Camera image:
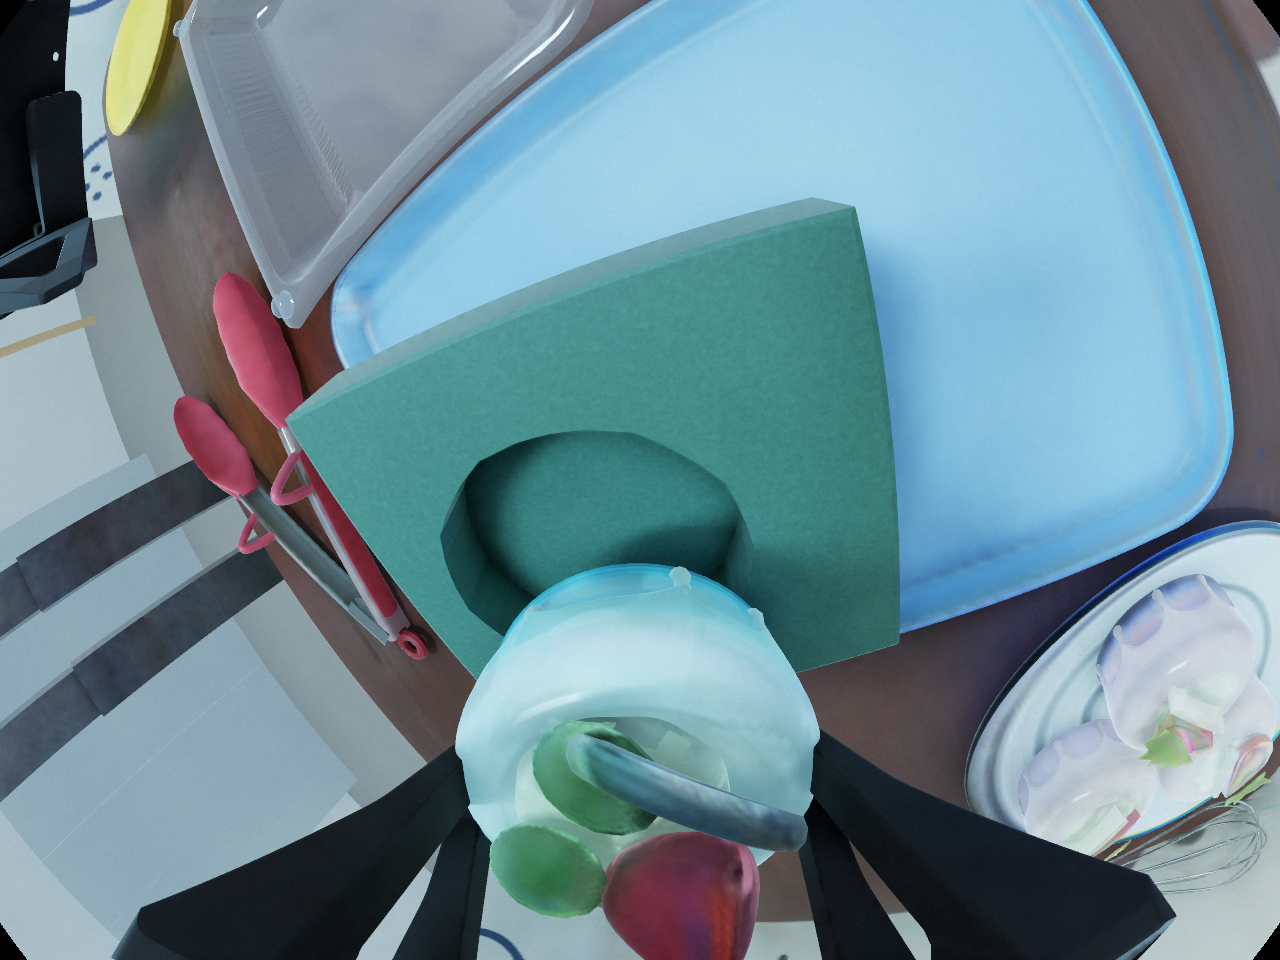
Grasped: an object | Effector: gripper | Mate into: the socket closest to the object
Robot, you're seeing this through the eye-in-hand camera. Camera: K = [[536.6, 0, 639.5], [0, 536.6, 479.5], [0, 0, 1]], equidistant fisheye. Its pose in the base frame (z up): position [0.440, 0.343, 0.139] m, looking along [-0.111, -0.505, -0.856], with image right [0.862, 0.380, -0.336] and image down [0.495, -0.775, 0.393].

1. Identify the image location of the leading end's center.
[638, 699]
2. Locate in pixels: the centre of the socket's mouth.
[594, 570]
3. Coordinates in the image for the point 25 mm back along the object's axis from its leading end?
[638, 769]
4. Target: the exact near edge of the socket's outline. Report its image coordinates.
[598, 427]
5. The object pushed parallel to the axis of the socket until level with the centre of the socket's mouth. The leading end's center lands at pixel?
[639, 642]
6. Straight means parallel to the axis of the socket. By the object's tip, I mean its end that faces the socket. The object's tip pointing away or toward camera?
away
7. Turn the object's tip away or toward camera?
toward
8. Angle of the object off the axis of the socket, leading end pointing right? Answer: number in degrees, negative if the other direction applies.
1
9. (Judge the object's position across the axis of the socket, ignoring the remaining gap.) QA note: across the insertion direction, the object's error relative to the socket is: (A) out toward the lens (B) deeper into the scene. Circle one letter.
B
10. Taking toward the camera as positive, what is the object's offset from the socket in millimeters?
-23.7 mm
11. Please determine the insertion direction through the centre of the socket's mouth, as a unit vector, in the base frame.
[-0.35, 0.00, -0.94]
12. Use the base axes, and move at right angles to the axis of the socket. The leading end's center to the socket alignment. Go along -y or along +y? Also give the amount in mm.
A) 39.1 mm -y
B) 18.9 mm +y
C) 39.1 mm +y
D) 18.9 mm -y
B
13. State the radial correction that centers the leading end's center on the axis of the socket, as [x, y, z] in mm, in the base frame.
[-17.0, 18.9, 6.4]
